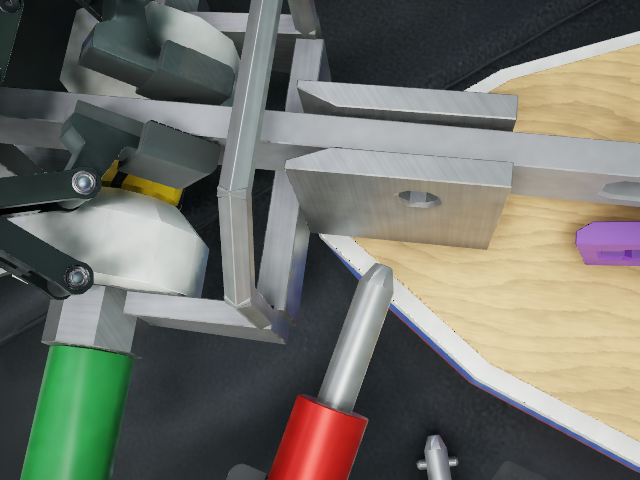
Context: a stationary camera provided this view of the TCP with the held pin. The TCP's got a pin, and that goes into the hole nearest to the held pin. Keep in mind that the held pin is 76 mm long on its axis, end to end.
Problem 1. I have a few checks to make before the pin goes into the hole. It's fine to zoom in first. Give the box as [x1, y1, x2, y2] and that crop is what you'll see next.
[200, 100, 480, 380]
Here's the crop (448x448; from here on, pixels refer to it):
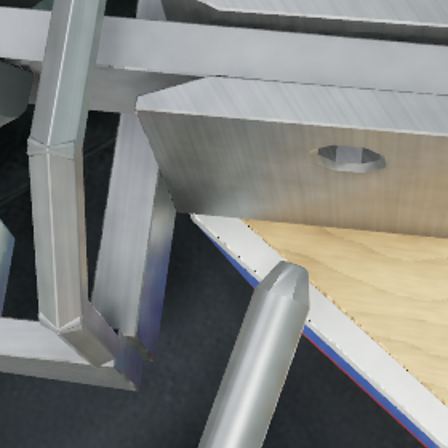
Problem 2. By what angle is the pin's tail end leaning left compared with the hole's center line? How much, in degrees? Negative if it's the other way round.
13
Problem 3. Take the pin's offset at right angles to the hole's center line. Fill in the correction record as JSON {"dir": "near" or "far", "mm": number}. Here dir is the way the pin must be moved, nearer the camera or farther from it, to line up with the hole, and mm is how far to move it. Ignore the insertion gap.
{"dir": "far", "mm": 2}
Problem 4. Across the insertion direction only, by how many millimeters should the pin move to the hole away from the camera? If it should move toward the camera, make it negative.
+2 mm
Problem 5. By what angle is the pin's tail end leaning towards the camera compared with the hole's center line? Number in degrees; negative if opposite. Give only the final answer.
-7
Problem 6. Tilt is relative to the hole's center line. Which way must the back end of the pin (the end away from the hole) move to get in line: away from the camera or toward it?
Toward it
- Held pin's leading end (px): x=294, y=265
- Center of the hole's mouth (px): x=348, y=158
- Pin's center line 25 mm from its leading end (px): x=234, y=433
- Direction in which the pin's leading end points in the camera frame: [0.34, -0.93, 0.12]
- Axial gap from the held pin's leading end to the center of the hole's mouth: 17 mm
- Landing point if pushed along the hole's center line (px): x=308, y=149
